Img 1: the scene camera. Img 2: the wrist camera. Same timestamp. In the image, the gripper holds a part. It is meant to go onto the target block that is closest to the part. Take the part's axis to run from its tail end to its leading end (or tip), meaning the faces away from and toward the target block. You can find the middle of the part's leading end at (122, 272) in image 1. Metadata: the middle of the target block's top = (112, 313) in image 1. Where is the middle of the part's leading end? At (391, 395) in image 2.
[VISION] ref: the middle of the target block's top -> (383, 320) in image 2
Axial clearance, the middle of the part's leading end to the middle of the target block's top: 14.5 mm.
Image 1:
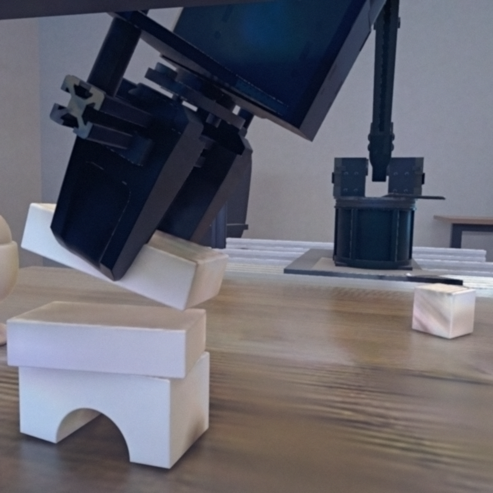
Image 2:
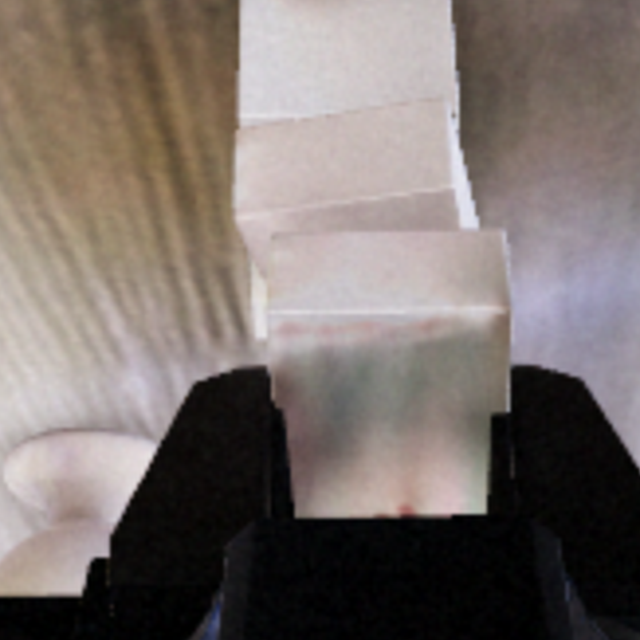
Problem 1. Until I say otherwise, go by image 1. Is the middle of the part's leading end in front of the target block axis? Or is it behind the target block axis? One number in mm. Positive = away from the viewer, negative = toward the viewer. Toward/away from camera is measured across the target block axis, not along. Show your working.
Image 1: leading end at (122, 272), target block at (112, 313)
Image 2: leading end at (391, 395), target block at (383, 320)
Let g be the gap along the axis, d the offset away from image 1's camera, and s the offset to the right in image 1
s ≈ 3.4 mm
In image 1 it looks 13.4 mm out along the axis: 0.97 g + 0.24 d = 13.4
In image 2 it looks 0.6 mm across the axis (right is positive): -0.85 d - 0.53 s = 0.6
Solving: g = 14.5 mm, d = -2.8 mm
Answer: -2.8
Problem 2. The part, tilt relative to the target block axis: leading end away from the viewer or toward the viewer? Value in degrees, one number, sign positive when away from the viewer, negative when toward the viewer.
7
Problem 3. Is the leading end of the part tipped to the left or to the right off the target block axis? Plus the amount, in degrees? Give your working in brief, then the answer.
Leading end at (122, 272)
10 mm back along its center line: (130, 244)
If it were straight, that would be at (122, 242)
The difference has a component of 7.4 px to the right
At about 3.13 px/mm, that's 7.4 / 3.13 = 2.4 mm
Its tail end leans asin(2.4 / 10) = 14° that way, so its leading end points to the left
Answer: 14 degrees left
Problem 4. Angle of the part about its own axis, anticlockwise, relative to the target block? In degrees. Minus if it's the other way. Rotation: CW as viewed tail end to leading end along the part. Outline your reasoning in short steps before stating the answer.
Across its leading end, its midline runs from (50, 244) to (202, 303)
Matched to the target block, that would run from (41, 246) to (206, 300)
So it's rolled about 10° clockwise
Answer: -10
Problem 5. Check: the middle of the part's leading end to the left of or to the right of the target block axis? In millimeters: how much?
3.4 mm right
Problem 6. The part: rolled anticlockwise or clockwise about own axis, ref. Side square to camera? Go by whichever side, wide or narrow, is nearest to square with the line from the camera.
Clockwise
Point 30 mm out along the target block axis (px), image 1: (112, 225)
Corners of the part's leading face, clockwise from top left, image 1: (19, 247), (76, 242), (218, 296), (183, 312)
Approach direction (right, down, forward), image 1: [-0.02, 0.99, 0.10]
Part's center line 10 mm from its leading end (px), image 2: (392, 451)
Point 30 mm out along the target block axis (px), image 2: (392, 514)
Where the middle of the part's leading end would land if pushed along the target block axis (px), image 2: (387, 304)
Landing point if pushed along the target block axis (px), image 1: (122, 315)
